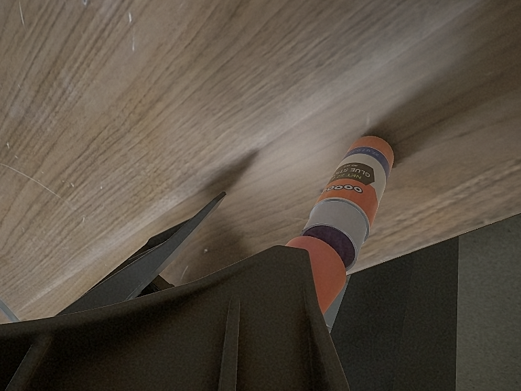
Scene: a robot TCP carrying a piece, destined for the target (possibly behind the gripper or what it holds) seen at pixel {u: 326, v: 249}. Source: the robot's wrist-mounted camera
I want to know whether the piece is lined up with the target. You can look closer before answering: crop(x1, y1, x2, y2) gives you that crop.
crop(250, 190, 390, 330)
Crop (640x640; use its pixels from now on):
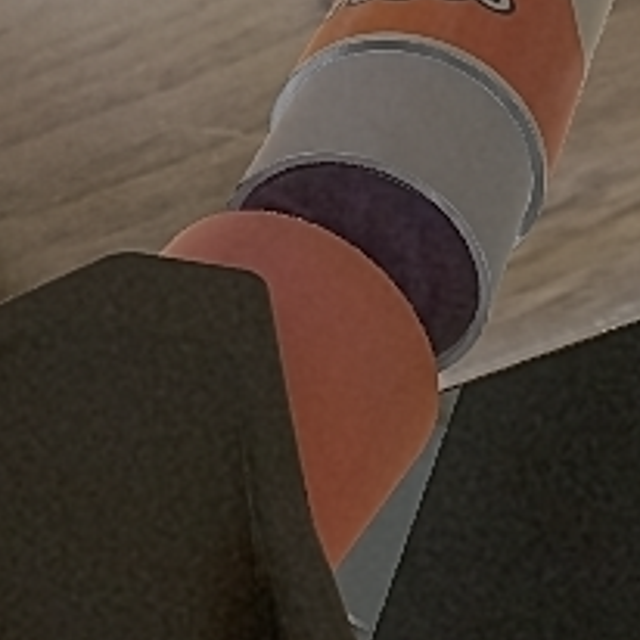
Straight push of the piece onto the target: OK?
Not yet. Tilt the piece's tail end 10° right, pivoting on its leading end. Shift the piece 1.8 mm right and 3.1 mm closer to the camera. Then push it straight on.
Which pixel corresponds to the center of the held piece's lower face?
x=289, y=350
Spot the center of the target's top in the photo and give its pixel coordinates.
x=350, y=273
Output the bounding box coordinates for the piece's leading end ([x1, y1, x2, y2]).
[151, 208, 440, 485]
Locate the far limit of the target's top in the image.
x=304, y=368
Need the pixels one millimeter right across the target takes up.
11.6
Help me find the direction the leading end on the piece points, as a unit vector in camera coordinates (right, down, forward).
[0.54, -0.39, 0.74]
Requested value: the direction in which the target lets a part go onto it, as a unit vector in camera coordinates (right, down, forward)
[0.39, -0.46, 0.80]
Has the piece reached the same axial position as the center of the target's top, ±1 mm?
no
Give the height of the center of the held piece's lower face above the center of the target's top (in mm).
9.2 mm
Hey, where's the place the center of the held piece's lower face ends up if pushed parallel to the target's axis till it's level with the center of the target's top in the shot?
x=319, y=288
